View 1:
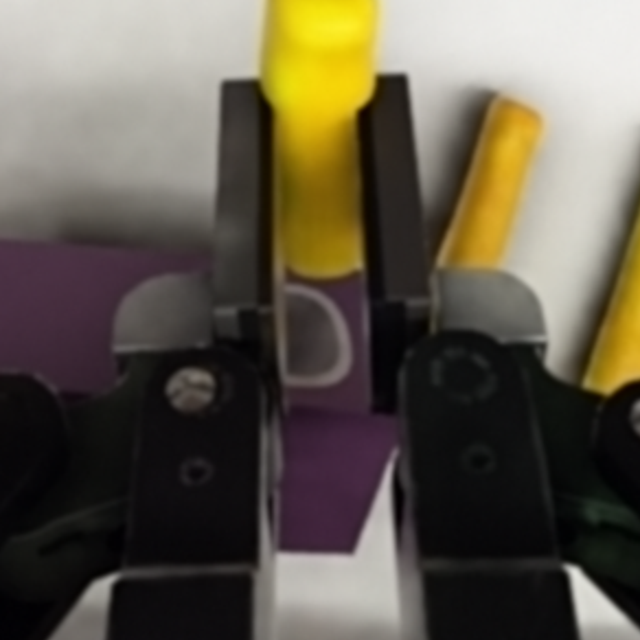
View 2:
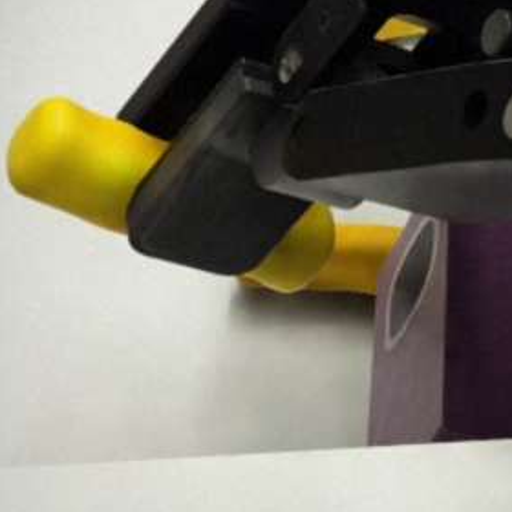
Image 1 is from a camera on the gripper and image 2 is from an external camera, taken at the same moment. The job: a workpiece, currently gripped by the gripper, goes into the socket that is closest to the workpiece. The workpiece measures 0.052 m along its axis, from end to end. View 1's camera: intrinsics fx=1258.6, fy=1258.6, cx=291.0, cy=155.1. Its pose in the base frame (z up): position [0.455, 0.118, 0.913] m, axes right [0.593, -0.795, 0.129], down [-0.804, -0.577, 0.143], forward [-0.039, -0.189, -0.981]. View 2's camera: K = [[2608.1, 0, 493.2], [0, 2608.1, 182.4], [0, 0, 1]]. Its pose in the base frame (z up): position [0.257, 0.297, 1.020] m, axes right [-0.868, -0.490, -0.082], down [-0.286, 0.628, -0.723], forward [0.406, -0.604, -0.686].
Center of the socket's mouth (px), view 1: (283, 330)
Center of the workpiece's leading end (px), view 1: (319, 244)
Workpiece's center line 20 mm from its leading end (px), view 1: (320, 157)
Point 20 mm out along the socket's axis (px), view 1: (312, 227)
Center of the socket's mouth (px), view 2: (410, 278)
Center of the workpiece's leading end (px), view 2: (316, 250)
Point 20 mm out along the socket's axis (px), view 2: (290, 238)
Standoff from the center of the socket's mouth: 15 mm
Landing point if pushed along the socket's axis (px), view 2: (403, 280)
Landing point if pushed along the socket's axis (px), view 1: (298, 317)

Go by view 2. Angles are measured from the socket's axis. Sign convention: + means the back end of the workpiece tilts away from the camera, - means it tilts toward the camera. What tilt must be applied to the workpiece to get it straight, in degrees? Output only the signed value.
+20

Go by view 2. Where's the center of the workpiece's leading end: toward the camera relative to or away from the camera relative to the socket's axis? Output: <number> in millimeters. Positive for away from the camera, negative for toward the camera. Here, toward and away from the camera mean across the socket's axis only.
+4

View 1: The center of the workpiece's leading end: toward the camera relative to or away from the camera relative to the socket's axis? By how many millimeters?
4 mm away
